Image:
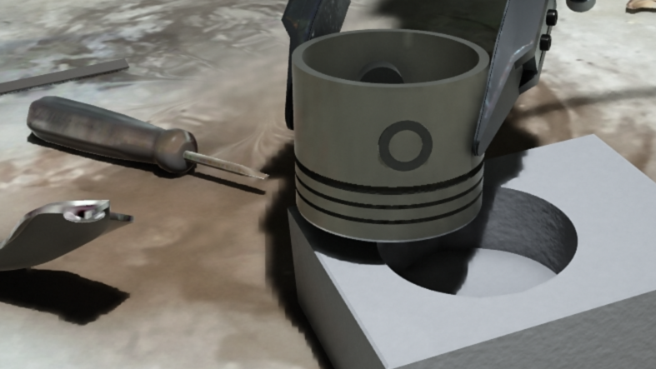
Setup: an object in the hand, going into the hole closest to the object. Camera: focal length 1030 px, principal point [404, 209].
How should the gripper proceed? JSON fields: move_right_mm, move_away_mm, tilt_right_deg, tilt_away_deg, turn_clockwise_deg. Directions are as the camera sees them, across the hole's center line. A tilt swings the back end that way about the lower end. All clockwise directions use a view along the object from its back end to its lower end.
{"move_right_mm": 28.2, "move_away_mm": -13.5, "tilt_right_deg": -3, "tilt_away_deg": -6, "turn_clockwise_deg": 0}
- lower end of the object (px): [389, 201]
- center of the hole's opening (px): [476, 236]
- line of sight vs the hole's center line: 57 degrees
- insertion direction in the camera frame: [0.04, 0.85, 0.53]
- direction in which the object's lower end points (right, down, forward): [-0.02, 0.90, 0.43]
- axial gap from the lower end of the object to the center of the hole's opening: 5.9 mm
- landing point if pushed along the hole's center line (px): [389, 216]
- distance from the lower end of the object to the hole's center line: 31.3 mm
